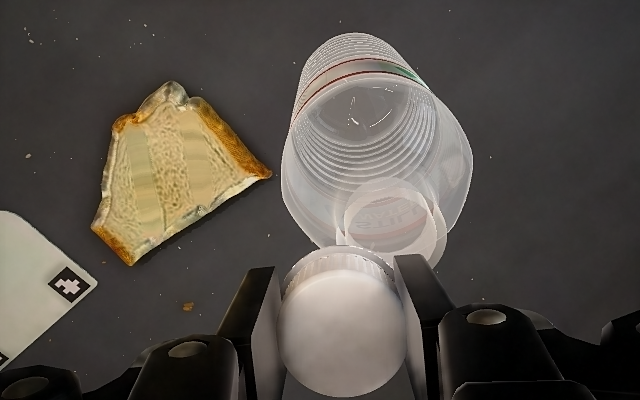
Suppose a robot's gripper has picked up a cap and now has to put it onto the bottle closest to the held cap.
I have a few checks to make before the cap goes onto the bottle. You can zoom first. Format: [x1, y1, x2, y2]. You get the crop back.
[160, 40, 520, 400]
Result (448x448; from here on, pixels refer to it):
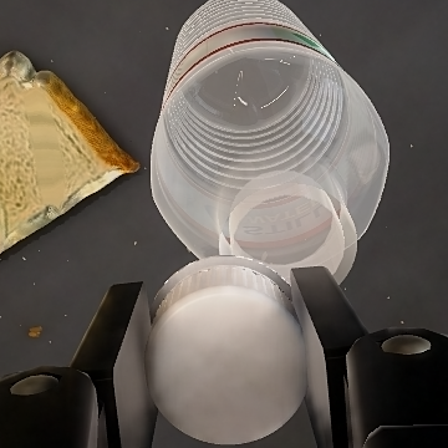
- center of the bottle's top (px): [287, 247]
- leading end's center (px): [226, 331]
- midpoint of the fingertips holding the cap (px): [226, 333]
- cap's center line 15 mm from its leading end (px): [227, 365]
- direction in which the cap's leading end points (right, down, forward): [0.03, -0.16, 0.99]
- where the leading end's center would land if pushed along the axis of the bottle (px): [223, 276]
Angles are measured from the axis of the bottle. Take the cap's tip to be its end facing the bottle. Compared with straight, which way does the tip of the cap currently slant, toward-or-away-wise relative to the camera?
Away from the camera
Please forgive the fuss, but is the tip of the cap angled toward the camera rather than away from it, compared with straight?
No
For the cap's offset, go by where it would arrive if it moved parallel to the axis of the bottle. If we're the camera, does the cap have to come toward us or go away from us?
toward us
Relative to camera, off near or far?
Far
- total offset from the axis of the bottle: 14.1 mm
